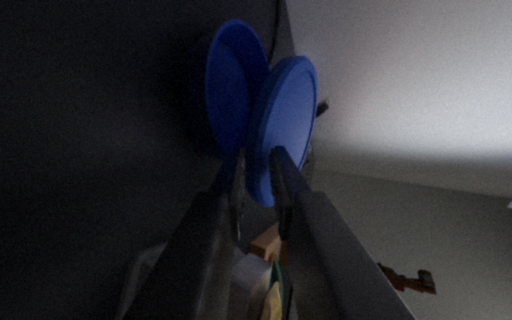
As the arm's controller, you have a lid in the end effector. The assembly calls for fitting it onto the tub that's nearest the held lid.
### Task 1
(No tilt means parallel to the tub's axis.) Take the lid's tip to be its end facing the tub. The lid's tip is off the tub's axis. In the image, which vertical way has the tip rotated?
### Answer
Up

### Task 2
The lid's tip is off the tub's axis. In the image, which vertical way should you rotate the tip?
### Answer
Down

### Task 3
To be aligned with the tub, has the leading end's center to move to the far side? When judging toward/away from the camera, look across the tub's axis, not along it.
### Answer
No

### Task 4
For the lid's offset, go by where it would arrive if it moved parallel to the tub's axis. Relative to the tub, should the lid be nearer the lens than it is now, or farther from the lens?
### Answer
Nearer

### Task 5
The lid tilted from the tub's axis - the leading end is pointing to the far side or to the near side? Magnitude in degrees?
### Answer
Far side, 7°

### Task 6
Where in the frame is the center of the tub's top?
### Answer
(251, 104)

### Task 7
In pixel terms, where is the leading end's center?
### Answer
(284, 137)

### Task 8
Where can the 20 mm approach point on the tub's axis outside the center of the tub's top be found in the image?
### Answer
(277, 104)

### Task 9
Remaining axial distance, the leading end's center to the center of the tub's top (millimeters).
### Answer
24.8 mm

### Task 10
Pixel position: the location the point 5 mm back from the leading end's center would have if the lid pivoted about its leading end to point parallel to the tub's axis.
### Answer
(291, 137)

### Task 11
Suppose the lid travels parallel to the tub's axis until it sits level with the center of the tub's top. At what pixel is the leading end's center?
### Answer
(253, 134)
